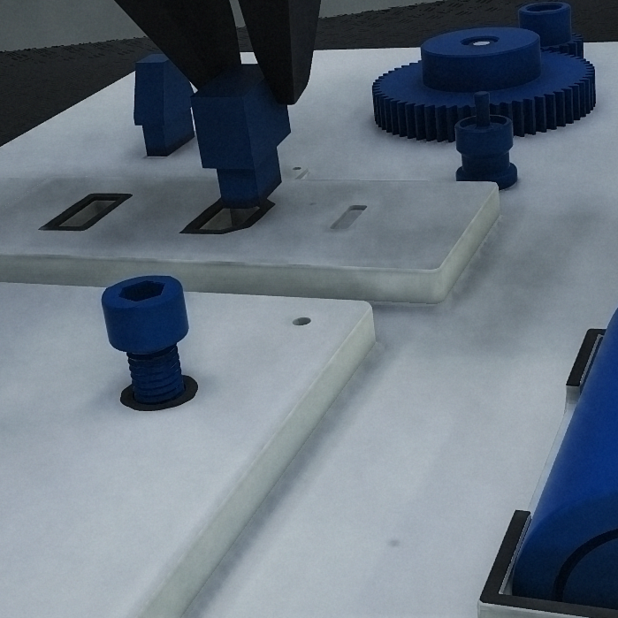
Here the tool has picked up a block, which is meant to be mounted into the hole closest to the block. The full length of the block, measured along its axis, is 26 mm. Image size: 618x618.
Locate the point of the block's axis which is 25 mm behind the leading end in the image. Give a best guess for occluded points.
x=237, y=84
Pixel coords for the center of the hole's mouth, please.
x=231, y=214
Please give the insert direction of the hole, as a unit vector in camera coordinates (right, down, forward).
[0.12, 0.92, 0.38]
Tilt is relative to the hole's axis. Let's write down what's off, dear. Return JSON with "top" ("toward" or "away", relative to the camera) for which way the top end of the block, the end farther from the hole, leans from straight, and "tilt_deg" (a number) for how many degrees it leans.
{"top": "toward", "tilt_deg": 4}
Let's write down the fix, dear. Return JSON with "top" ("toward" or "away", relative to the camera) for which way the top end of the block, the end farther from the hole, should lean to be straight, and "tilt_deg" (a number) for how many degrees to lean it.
{"top": "away", "tilt_deg": 4}
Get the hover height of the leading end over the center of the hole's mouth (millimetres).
4.9 mm
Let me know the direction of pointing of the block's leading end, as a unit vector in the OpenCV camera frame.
[0.13, 0.89, 0.44]
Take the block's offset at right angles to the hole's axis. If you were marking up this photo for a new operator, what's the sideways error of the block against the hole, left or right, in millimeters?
Right, 5.7 mm
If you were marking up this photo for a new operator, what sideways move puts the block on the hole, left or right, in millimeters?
Left, 5.7 mm
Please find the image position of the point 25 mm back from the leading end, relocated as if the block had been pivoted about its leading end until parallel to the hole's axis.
x=239, y=81
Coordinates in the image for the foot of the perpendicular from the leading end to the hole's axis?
x=228, y=193
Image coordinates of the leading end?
x=254, y=193
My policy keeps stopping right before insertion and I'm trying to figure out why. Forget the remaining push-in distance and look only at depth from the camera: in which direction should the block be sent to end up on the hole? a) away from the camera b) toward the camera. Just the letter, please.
a
